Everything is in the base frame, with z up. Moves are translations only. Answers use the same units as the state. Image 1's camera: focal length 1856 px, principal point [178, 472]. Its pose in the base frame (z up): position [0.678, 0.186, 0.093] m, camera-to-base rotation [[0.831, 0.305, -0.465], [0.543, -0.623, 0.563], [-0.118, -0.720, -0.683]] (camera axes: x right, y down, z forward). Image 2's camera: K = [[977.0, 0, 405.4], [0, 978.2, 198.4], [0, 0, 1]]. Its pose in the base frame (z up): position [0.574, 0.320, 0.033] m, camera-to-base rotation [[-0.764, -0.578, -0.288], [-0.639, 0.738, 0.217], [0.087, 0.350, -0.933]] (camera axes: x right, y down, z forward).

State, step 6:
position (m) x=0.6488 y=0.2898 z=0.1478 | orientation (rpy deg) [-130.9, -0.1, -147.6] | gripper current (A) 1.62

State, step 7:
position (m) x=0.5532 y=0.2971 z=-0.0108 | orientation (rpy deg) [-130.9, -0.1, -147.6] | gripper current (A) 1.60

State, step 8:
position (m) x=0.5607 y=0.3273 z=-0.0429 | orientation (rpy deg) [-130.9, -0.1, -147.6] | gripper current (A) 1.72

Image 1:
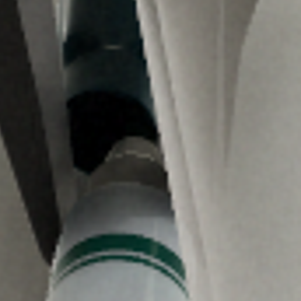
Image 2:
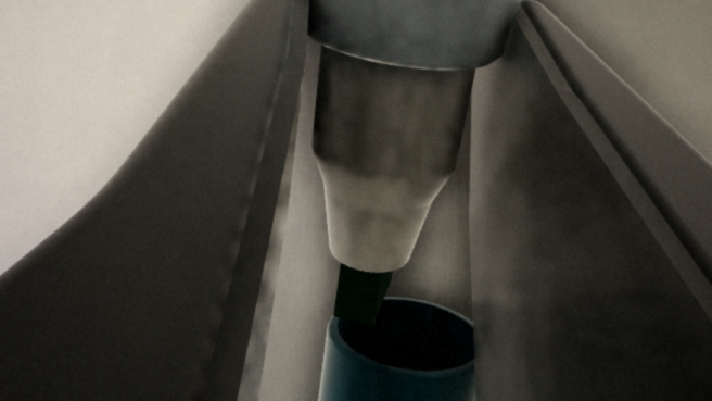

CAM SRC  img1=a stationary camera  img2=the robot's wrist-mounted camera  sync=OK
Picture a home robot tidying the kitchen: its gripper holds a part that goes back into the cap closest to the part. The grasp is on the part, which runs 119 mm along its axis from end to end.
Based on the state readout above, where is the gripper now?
x=0.5607 y=0.3273 z=-0.0429

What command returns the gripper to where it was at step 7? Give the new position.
x=0.5532 y=0.2971 z=-0.0108

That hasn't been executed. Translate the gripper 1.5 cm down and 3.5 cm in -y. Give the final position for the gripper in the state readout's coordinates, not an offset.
x=0.5607 y=0.2923 z=-0.0579
